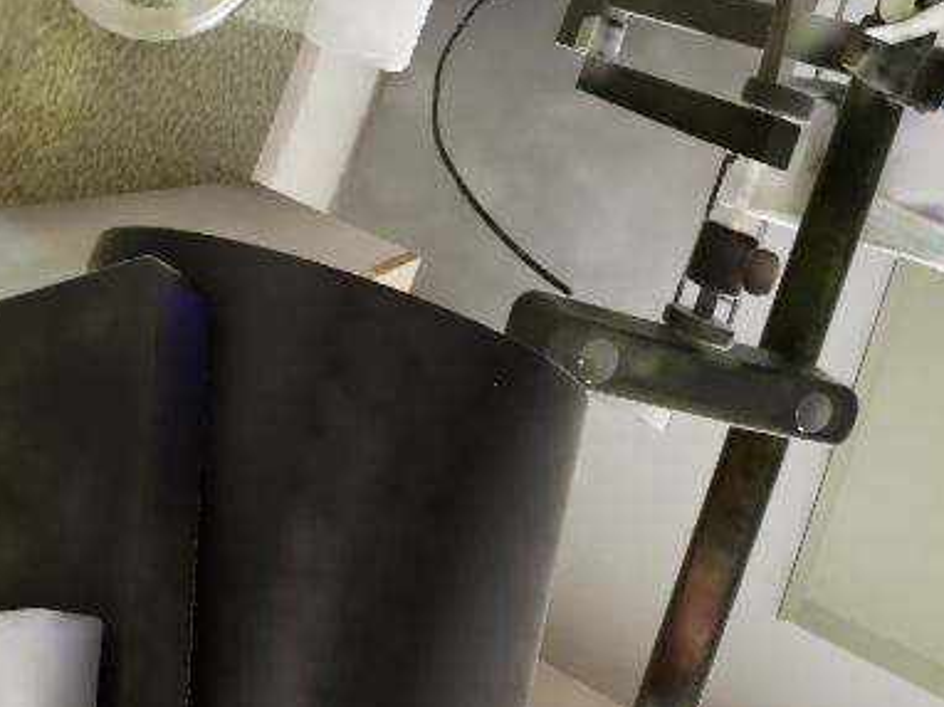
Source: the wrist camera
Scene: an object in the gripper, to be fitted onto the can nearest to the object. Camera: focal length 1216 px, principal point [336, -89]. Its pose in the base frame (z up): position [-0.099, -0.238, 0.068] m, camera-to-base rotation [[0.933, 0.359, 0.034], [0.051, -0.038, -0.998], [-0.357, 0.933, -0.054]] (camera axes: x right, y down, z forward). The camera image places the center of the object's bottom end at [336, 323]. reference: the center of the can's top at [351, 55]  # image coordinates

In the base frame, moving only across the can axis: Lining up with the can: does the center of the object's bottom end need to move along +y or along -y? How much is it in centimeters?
Unclear from this view: probably between 1.00 cm -y and 0.10 cm +y. I'd look again from closer, or from another side.
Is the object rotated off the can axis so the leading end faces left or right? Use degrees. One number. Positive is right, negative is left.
-3
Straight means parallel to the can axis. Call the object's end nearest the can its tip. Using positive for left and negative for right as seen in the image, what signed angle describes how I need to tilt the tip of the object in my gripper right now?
-3°
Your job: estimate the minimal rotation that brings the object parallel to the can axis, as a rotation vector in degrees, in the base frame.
[24, 0, 0]
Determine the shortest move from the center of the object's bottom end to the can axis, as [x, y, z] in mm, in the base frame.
[-7.6, -7.6, 0.0]
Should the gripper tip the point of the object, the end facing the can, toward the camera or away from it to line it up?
Toward the camera
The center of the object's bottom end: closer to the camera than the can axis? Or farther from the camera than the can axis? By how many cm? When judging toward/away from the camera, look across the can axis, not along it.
Can't tell exactly from this view: somewhere between 1.50 cm closer and 0.40 cm farther. I'd look again from closer, or from another side.
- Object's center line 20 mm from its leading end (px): [271, 534]
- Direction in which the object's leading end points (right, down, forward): [0.30, -0.83, 0.46]
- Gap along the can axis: 2.55 cm
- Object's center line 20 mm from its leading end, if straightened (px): [265, 512]
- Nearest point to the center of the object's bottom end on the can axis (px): [267, 278]
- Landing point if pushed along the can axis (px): [424, 87]
